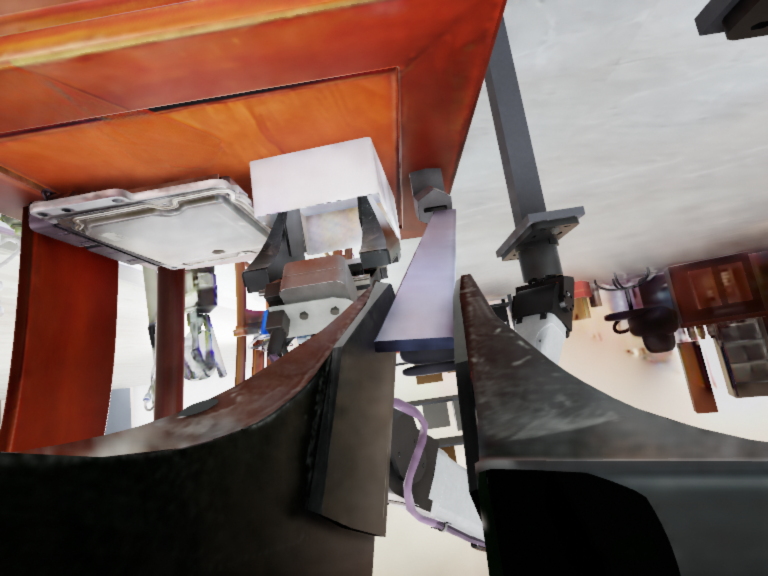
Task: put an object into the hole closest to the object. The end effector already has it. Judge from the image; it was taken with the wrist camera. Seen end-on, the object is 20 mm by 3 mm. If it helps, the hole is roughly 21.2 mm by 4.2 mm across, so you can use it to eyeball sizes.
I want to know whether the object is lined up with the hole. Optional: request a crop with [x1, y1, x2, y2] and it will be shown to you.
[410, 160, 510, 260]
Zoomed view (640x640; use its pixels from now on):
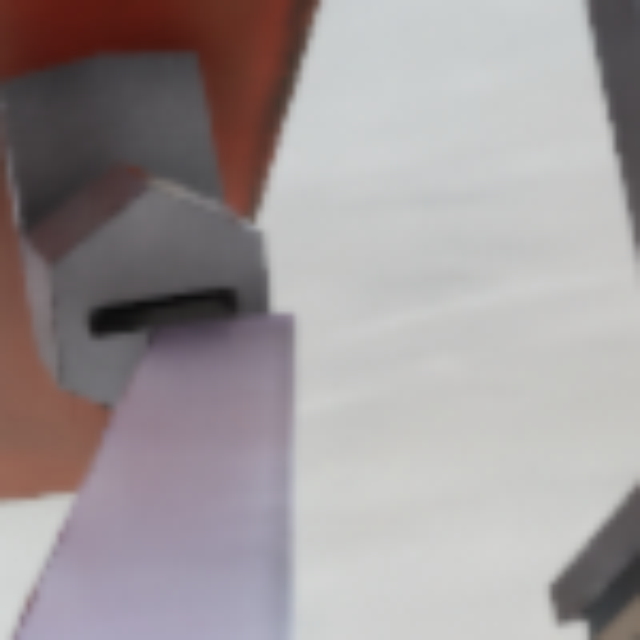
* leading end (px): (223, 330)
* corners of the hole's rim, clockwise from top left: (86, 309), (236, 285), (239, 315), (89, 339)
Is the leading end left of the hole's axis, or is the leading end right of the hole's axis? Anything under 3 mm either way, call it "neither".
right
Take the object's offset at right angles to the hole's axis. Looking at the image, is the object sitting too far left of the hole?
No
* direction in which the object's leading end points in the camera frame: [0.16, -0.28, 0.95]
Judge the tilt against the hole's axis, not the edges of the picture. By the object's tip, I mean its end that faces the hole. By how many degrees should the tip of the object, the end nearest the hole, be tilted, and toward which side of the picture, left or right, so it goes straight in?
12° to the left
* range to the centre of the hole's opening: 39.1 cm
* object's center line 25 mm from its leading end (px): (218, 351)
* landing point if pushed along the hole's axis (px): (220, 328)
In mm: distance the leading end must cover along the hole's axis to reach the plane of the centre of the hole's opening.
Can't tell exactly from nearly end-on: roughly 0 to 32 mm. A look from the side would settle it.
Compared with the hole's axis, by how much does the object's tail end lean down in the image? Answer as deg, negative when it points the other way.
-3
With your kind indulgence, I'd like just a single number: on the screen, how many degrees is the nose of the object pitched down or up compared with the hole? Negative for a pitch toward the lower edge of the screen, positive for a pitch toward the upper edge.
-3°
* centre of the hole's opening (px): (163, 312)
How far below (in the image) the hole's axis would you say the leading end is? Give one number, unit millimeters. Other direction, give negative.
2.2
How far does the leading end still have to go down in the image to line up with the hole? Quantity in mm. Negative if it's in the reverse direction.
-2.2
